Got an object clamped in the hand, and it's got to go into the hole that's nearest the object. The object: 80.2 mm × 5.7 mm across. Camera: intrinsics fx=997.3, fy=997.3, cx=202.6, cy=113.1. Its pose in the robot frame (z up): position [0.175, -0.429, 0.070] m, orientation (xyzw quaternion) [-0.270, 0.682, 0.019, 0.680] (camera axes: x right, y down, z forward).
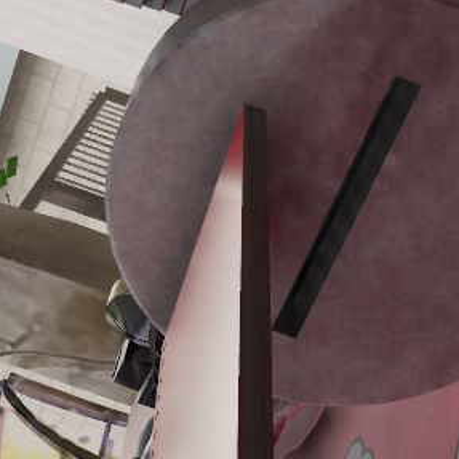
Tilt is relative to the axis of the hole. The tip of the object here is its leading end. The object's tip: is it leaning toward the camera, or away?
toward

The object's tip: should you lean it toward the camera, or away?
away

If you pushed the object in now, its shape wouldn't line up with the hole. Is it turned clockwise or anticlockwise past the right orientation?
It's turned anticlockwise past it.

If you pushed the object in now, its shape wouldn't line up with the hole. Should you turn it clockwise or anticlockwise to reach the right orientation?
Turn it clockwise.

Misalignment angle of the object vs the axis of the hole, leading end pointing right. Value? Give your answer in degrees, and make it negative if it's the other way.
-1

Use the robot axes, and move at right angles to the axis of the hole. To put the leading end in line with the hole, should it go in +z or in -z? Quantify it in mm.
-z, 30.8 mm

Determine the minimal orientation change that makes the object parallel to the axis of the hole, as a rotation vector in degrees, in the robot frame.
[0, 3, 5]

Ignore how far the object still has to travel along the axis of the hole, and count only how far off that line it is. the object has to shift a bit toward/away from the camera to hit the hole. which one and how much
toward, 3.1 mm

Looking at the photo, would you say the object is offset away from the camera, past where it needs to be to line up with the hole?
Yes

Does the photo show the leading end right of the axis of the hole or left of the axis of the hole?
left

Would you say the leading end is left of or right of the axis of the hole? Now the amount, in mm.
left, 34.3 mm

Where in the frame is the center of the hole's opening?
x=342, y=215

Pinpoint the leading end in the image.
x=210, y=235

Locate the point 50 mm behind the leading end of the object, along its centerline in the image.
x=201, y=372

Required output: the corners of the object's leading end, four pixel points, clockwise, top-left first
x=243, y=103, x=266, y=109, x=182, y=348, x=162, y=343

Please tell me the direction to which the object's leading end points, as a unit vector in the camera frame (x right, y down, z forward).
[0.04, -0.49, 0.87]

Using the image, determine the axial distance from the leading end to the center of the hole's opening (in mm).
6.2 mm

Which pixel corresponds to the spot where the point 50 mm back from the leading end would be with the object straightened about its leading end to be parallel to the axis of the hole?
x=195, y=353

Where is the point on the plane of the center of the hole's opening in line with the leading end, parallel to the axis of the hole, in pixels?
x=212, y=223

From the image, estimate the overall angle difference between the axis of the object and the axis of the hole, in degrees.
6°
